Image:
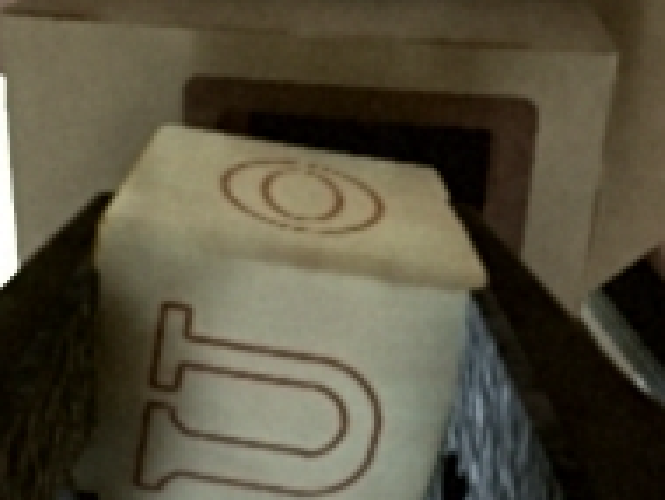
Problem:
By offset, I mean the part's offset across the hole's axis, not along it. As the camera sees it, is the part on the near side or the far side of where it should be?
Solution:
the far side
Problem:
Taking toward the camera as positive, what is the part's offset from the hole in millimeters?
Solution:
-2.0 mm
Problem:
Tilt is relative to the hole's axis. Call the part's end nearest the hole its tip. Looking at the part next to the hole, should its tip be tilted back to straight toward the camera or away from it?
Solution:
Its tip should be tilted back toward the camera.
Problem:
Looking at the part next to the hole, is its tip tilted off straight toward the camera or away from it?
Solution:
Its tip is tilted off away from the camera.
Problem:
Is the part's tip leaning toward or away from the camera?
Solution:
It's leaning away from the camera.
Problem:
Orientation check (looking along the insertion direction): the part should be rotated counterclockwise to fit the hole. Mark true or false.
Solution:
True
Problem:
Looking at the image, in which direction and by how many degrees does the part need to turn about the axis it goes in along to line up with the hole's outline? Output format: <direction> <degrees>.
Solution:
counterclockwise 7.6
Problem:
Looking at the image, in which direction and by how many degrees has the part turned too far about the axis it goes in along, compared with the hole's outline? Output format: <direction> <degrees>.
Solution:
clockwise 7.6
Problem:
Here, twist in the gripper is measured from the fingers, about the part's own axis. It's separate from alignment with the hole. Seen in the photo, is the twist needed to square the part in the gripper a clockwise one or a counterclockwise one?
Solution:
It's a counterclockwise twist.
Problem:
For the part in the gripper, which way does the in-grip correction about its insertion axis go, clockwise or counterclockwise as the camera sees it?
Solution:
counterclockwise
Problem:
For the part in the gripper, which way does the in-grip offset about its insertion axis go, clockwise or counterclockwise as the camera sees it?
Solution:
clockwise
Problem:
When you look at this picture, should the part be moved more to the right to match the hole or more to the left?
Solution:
right
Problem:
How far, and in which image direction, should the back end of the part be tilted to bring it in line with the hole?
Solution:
7.4° to the left
